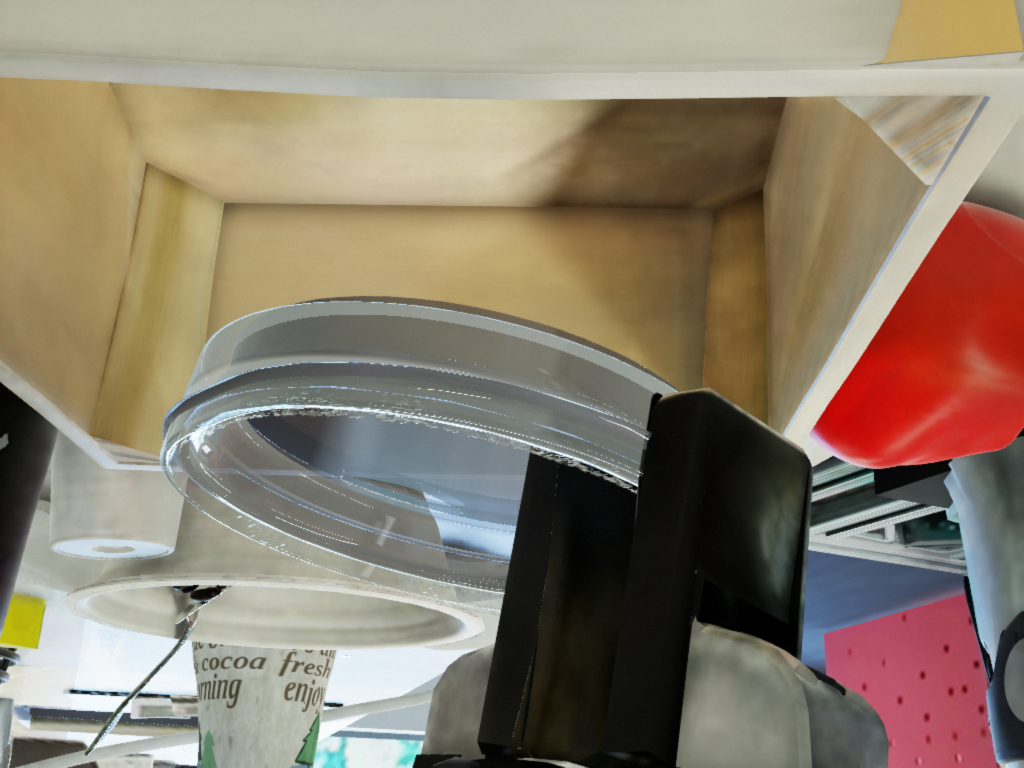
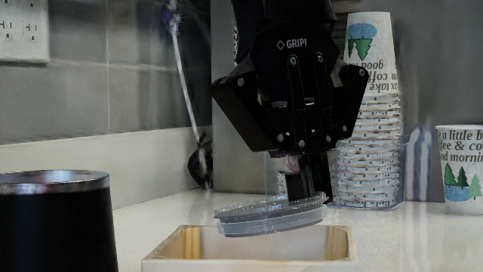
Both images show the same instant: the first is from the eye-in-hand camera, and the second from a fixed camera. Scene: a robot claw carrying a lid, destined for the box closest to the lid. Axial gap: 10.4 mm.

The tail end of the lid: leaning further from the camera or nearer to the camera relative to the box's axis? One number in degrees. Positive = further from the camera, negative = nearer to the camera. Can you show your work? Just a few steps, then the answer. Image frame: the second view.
If it were straight, the lid would be seen about 80° from end-on
It's seen about 84° from end-on
Its tail end leans 84 - 80 = 4° further from the camera, so its leading end points nearer to the camera
So: 4
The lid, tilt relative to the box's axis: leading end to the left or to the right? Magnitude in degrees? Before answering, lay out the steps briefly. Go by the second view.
Leading end at (273, 227)
10 mm back along its center line: (271, 213)
If it were straight, that would be at (273, 213)
The difference has a component of 2.3 px to the left
At about 1.46 px/mm, that's 2.3 / 1.46 = 1.6 mm
Its tail end leans asin(1.6 / 10) = 9° that way, so its leading end points to the right
So: right, 9°
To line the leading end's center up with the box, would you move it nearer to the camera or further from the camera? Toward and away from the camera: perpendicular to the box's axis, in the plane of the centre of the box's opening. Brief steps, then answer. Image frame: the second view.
The second view: leading end at (273, 227), box at (257, 242)
The first view: leading end at (472, 417), box at (395, 342)
Let g be the gap along the axis, d the offset away from the second view's camera, and s the offset to the right in the second view
s ≈ 11.2 mm
In the second view it looks 9.7 mm out along the axis: 0.98 g + 0.19 d = 9.7
In the first view it looks 9.7 mm out along the axis: 0.92 g - 0.38 d - 0.09 s = 9.7
Solving: g = 10.5 mm, d = -2.9 mm
So: further
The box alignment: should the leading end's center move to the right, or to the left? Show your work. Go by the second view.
Leading end at (273, 227), box at (257, 242)
Gap along the axis ≈ 10.4 mm
Pushed straight in, it lands at (273, 242)
Its miss has a component of 16.3 px to the right
Scale that way ≈ 1.46 px/mm
Offset = 16.3 / 1.46 = 11.2 mm
So: left
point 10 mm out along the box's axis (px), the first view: (390, 408)
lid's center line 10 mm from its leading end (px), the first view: (457, 483)
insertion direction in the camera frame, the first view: [0.03, -0.93, 0.36]
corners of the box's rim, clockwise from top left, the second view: (148, 259), (185, 226), (347, 227), (350, 262)
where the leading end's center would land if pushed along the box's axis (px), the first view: (475, 349)
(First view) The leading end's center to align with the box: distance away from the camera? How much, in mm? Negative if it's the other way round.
-0.6
